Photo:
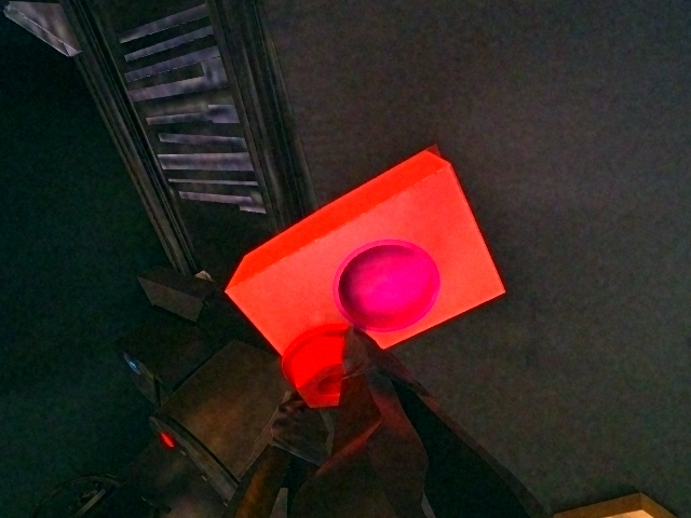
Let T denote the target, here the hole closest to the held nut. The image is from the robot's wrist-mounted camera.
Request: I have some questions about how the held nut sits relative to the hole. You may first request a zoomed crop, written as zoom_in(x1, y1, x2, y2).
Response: zoom_in(190, 158, 550, 518)
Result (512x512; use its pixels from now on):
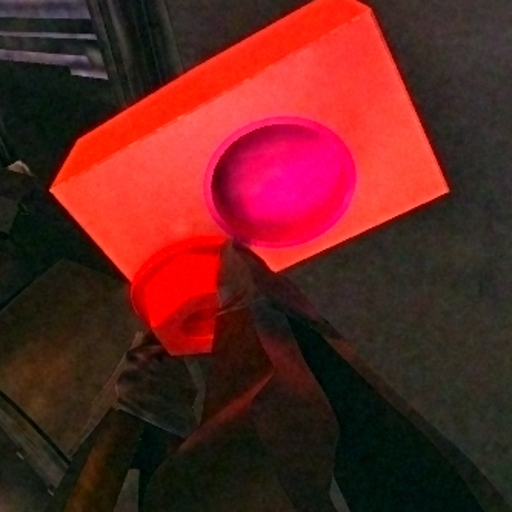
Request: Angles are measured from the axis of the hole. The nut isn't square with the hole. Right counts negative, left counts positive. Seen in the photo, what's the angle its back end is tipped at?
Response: -11°
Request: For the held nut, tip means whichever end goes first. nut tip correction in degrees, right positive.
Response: 11
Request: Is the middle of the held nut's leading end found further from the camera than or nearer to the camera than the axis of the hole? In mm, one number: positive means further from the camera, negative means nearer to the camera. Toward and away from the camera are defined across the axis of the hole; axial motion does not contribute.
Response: 18.2
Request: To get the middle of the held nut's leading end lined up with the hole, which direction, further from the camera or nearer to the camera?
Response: Nearer
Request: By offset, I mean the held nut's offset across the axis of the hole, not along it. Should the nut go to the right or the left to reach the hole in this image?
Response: The right
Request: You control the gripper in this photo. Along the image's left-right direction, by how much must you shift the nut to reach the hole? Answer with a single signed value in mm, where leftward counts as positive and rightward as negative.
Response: -25.8 mm
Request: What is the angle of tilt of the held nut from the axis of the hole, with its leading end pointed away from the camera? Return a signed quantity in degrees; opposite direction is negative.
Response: -11
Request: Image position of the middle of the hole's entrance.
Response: (279, 186)
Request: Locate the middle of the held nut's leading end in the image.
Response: (195, 280)
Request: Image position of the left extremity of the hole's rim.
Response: (211, 194)
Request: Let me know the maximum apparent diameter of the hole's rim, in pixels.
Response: 138 px
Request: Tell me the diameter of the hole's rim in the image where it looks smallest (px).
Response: 117 px
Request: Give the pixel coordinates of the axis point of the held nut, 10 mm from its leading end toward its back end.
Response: (203, 312)
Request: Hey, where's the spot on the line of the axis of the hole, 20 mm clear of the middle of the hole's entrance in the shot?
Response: (292, 229)
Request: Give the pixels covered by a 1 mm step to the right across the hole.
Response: 3.6
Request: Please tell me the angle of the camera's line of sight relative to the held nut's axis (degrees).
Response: 52°
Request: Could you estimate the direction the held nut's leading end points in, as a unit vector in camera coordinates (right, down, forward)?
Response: [-0.24, -0.56, 0.79]
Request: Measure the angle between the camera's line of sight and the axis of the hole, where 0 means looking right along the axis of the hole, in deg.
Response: 32°
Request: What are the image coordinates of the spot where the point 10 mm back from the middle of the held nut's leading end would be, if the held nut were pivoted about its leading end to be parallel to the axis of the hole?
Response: (194, 308)
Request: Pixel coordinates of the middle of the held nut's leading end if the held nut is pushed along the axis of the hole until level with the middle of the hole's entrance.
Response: (195, 248)
